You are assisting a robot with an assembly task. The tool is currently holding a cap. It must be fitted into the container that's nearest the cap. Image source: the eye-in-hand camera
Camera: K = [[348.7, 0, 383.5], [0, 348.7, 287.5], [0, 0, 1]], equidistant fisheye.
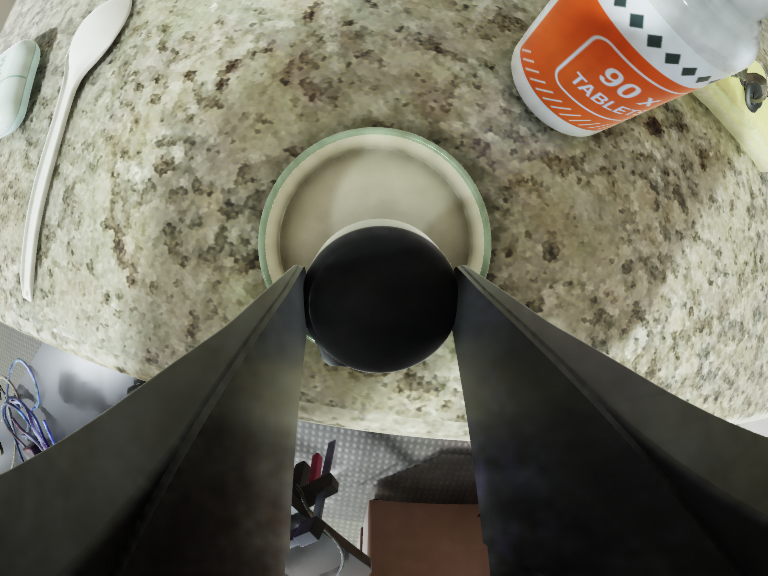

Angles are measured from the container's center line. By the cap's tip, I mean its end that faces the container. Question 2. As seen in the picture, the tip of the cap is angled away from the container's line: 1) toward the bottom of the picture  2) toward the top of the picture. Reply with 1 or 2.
2
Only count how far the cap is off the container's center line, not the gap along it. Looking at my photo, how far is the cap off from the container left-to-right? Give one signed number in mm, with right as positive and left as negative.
+1.3 mm
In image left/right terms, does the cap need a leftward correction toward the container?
Yes
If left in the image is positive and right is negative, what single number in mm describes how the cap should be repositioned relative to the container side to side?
+1.3 mm
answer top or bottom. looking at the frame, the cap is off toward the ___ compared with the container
bottom
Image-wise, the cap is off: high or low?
Low
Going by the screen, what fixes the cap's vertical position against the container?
Bring it higher
